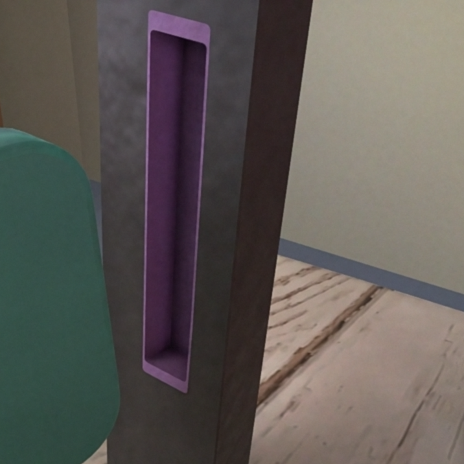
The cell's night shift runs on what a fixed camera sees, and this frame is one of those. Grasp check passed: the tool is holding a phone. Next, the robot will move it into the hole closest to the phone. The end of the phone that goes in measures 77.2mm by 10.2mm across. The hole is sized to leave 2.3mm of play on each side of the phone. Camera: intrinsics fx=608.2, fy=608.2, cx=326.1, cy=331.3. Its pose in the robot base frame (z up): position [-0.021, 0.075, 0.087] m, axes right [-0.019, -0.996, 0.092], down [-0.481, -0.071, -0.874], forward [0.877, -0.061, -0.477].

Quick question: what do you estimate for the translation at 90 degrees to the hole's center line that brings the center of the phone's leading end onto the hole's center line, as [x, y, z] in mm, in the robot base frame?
[-2.5, -4.2, 12.0]
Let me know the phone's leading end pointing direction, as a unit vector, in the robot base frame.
[0.83, -0.55, 0.12]
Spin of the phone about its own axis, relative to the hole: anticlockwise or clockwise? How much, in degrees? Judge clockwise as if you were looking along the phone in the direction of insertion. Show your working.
Across its leading end, its midline runs from (72, 157) to (110, 403)
Matched to the hole, that would run from (72, 157) to (109, 403)
So it's rolled about 0°
=> 0 degrees
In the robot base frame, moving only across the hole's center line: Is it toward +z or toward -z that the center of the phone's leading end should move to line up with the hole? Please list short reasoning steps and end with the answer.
Move toward the bottom of the picture ≈ -8.0 mm, along [-0.25, -0.43, -0.87]
Move further from the camera ≈ -10.3 mm, along [0.44, 0.75, -0.50]
z: -8.0 × -0.87 + -10.3 × -0.5 = 12.1 mm
=> +z
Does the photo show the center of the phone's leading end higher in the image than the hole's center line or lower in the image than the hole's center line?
lower
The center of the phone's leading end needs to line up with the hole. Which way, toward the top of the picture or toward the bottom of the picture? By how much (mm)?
up, 8.0 mm
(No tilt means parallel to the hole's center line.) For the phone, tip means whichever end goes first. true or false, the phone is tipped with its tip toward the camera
true
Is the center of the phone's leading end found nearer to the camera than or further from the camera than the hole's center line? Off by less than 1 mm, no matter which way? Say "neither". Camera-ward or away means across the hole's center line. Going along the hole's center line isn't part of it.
further
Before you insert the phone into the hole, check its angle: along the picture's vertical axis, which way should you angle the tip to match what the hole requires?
Down
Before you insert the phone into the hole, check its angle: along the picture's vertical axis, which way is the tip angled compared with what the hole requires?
Up
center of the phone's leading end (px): (93, 297)
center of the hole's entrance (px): (171, 229)
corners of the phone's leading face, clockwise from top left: (54, 149), (90, 164), (124, 412), (96, 394)
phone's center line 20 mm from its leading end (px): (11, 340)
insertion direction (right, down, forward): [0.49, -0.38, 0.79]
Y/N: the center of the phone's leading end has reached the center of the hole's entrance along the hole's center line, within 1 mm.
no
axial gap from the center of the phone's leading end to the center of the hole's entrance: 19.5 mm
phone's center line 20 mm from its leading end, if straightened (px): (12, 332)
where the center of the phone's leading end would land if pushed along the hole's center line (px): (157, 271)
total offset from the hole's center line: 13.0 mm
